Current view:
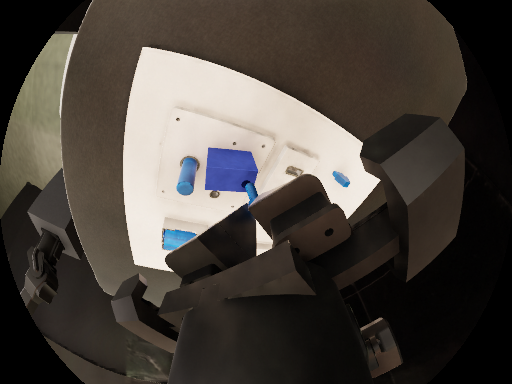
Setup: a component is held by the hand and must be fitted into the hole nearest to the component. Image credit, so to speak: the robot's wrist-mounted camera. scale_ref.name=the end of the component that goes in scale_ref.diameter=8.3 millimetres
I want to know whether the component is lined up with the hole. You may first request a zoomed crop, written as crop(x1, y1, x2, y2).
crop(200, 130, 300, 230)
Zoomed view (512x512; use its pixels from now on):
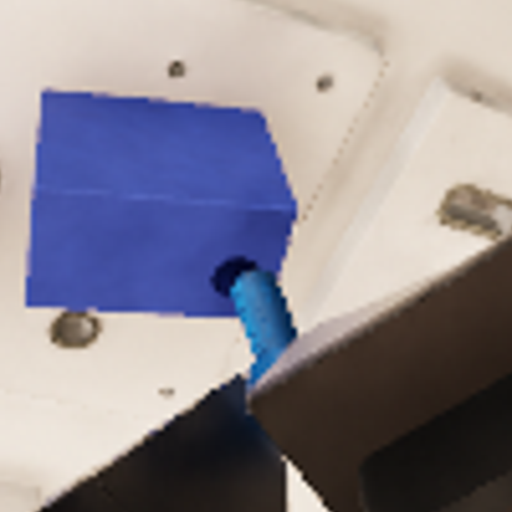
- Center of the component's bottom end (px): [254, 286]
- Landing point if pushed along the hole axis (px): [249, 265]
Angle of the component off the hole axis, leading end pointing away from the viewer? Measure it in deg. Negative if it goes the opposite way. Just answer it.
-5.6
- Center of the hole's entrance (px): [236, 278]
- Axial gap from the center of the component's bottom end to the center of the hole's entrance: 6.1 mm
